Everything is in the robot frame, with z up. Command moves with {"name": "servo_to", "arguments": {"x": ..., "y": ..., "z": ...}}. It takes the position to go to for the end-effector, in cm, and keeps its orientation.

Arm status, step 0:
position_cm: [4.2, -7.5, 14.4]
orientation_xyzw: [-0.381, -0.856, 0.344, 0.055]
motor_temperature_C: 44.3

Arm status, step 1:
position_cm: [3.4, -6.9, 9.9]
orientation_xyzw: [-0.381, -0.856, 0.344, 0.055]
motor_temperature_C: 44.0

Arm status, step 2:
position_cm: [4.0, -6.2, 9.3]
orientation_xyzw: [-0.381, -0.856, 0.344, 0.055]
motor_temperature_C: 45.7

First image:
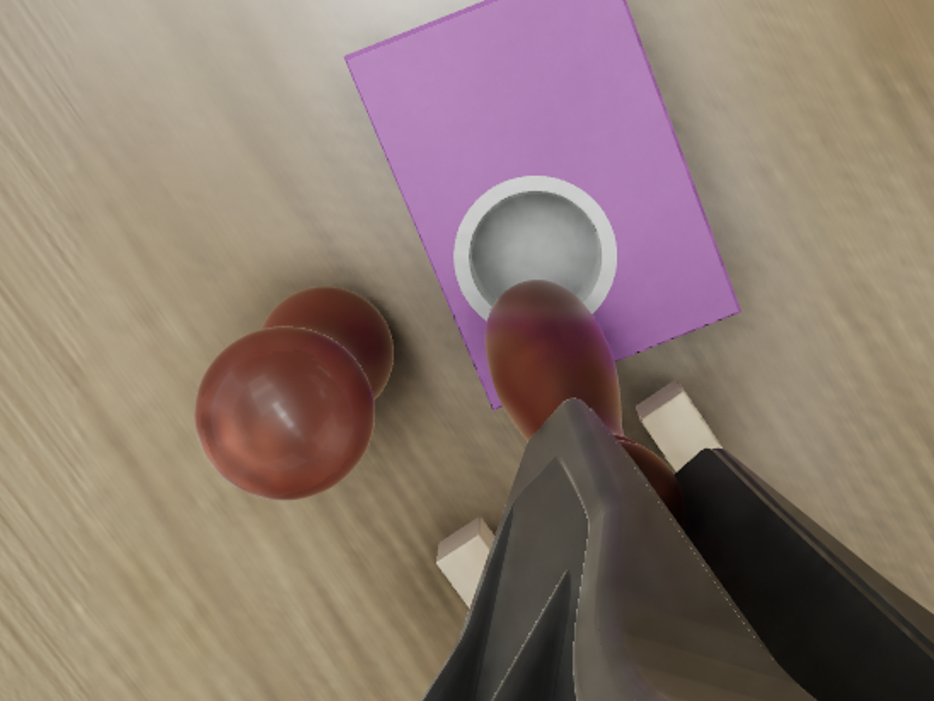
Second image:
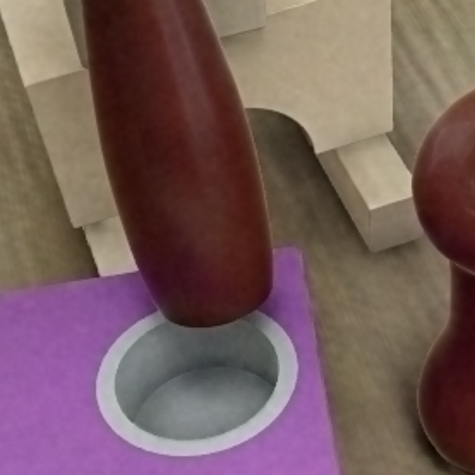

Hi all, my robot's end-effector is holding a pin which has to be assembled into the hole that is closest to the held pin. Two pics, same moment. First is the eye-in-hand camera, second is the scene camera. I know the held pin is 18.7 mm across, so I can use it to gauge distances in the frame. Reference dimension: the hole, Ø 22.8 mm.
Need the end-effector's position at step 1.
[3.4, -6.9, 9.9]
